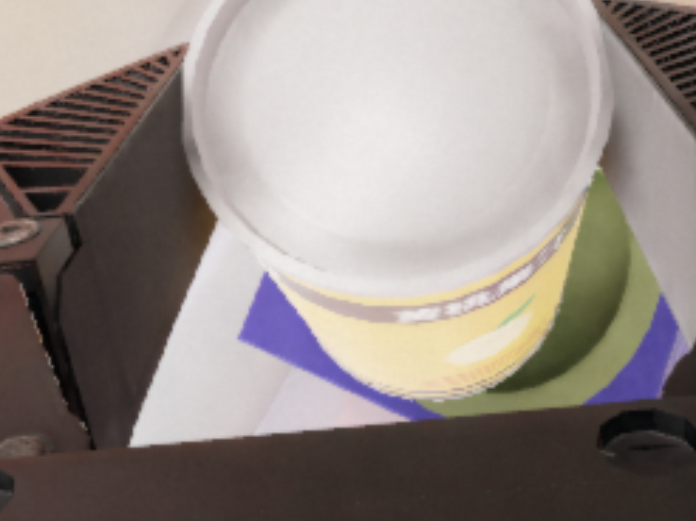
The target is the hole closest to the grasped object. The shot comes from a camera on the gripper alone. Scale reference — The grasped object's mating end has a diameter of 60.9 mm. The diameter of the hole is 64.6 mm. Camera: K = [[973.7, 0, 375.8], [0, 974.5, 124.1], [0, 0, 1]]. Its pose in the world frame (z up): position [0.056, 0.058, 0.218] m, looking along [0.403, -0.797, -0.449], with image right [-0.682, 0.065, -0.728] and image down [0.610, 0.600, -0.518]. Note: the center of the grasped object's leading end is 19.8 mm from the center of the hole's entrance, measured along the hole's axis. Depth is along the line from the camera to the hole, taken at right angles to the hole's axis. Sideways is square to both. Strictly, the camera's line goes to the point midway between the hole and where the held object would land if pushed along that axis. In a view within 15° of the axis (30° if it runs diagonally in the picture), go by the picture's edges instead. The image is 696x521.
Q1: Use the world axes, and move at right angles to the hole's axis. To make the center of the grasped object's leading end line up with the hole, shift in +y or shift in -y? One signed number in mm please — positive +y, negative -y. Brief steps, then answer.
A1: Move down in the image ≈ -8.7 mm, along [0.82, 0.57, -0.09]
Move away from the camera ≈ -5.2 mm, along [0.53, -0.69, 0.50]
y: -8.7 × 0.57 + -5.2 × -0.69 = -1.4 mm
Final answer: -1.4

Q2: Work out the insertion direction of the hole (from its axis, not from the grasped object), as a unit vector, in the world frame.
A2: [0.22, -0.45, -0.86]

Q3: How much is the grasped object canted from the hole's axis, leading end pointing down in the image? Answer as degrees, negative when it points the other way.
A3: 14

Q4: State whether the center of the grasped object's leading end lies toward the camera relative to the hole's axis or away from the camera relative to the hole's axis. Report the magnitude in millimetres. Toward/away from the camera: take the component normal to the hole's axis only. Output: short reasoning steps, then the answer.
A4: Leading end at (429, 262), hole at (495, 254)
Gap along the axis ≈ 19.8 mm
Pushed straight in, it lands at (462, 278)
Its miss has a component of 19.9 px away from the camera
Scale that way ≈ 3.81 px/mm
Offset = 19.9 / 3.81 = 5.2 mm
Final answer: 5.2 mm away

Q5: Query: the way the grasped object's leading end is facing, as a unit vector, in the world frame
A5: [0.54, -0.47, -0.70]

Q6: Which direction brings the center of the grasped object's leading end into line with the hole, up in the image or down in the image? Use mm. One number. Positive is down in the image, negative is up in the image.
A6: -8.7

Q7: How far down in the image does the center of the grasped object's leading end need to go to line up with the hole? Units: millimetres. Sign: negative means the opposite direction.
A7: -8.7

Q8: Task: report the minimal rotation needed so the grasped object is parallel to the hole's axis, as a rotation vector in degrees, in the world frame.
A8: [5, 18, -8]

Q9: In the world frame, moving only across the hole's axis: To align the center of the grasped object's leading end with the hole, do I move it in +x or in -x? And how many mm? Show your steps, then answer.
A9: Move down in the image ≈ -8.7 mm, along [0.82, 0.57, -0.09]
Move away from the camera ≈ -5.2 mm, along [0.53, -0.69, 0.50]
x: -8.7 × 0.82 + -5.2 × 0.53 = -9.9 mm
Final answer: 9.9 mm -x

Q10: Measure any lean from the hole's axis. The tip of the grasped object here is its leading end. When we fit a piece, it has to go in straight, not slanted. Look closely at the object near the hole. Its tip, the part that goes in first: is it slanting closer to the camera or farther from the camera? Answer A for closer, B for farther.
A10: B

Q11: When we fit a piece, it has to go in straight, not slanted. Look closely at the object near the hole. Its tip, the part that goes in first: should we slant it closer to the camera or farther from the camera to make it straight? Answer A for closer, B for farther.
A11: A

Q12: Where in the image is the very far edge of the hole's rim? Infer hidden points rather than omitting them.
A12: (391, 202)

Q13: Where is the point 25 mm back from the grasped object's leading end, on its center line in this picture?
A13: (422, 228)

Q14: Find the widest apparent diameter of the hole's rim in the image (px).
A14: 268

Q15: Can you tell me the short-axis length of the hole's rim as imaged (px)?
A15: 249

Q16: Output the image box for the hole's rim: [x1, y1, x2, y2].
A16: [377, 128, 630, 392]

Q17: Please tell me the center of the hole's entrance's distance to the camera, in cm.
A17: 24.0 cm

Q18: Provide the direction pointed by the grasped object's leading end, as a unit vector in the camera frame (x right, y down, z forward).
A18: [0.11, 0.41, 0.91]

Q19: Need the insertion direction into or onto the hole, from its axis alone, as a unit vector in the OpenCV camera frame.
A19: [0.45, 0.31, 0.84]
